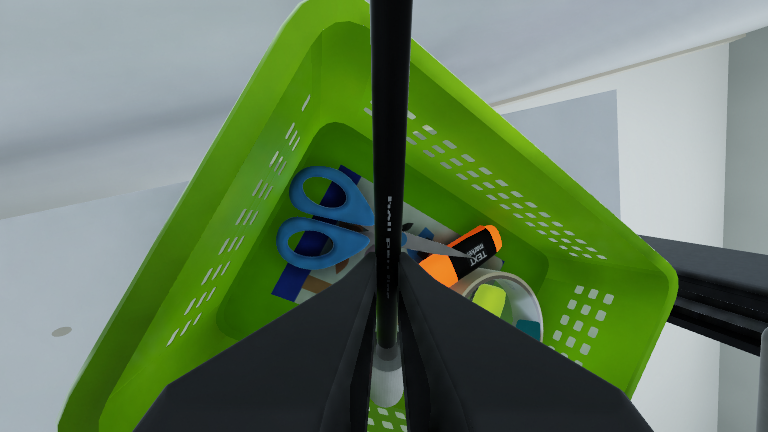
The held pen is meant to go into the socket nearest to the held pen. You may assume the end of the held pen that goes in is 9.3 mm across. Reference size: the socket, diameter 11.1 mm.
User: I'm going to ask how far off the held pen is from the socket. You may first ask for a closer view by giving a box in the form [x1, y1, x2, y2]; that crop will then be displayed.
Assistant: [330, 290, 440, 400]
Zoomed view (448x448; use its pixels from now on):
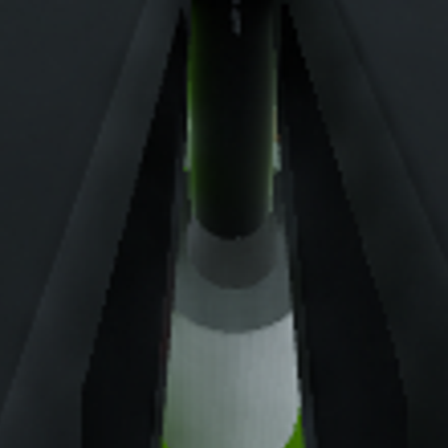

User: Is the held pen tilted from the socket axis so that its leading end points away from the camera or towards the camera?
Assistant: towards

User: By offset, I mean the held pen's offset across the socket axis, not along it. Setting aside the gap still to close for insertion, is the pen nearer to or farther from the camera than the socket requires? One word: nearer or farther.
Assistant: farther

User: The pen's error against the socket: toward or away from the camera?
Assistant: Away
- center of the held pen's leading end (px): (231, 205)
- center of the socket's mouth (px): (233, 239)
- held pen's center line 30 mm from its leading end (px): (233, 30)
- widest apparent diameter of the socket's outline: 97 px
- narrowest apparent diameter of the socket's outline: 95 px
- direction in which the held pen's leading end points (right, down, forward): [0.00, 0.84, 0.54]
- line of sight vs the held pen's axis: 32°
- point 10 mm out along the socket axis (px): (236, 194)
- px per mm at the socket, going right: 8.6
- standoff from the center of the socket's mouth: 3.9 mm
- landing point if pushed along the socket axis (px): (230, 222)
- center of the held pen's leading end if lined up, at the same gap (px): (234, 222)
